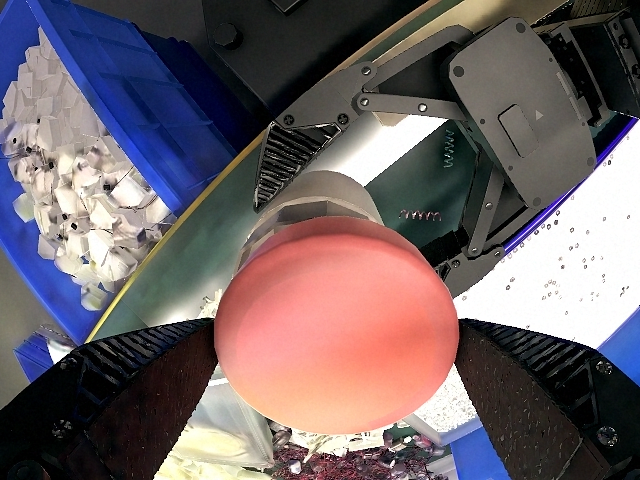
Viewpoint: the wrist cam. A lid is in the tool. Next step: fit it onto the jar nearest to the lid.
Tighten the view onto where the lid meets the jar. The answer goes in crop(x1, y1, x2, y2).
crop(170, 70, 540, 440)
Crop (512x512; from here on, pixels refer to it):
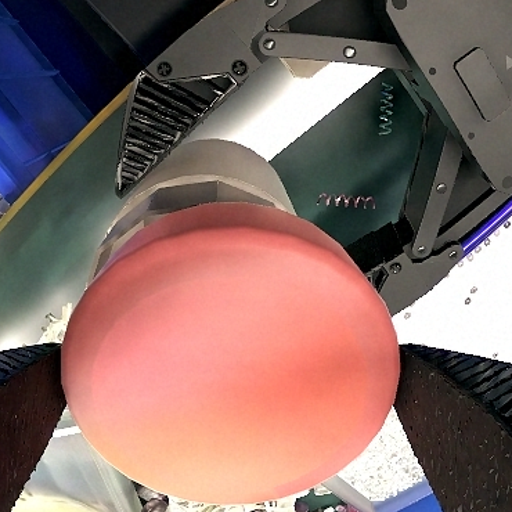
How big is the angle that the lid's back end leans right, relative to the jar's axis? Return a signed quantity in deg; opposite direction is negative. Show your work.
Leading end at (230, 343)
20 mm back along its center line: (230, 386)
If it were straight, that would be at (229, 392)
The difference has a component of 0.1 px right
At about 4.27 px/mm, that's 0.1 / 4.27 = 0.0 mm
Its back end leans asin(0.0 / 20) = 0° that way
Final answer: 0
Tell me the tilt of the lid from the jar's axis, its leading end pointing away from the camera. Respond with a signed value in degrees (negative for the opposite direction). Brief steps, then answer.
If it were straight, the lid would be seen about 36° from end-on
It's seen about 31° from end-on
Its back end leans 36 - 31 = 5° toward the camera, so its leading end points away from the camera
Final answer: 5
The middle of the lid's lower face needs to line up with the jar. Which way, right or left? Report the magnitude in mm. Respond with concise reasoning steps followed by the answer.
Leading end at (230, 343), jar at (200, 320)
Gap along the axis ≈ 10.8 mm
Pushed straight on, it lands at (230, 322)
Its miss has a component of 30.1 px right
Scale that way ≈ 3.39 px/mm
Offset = 30.1 / 3.39 = 8.9 mm
Final answer: left, 8.9 mm
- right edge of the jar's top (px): (320, 326)
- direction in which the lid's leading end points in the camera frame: [0.05, -0.28, 0.96]
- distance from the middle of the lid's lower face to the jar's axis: 8.9 mm
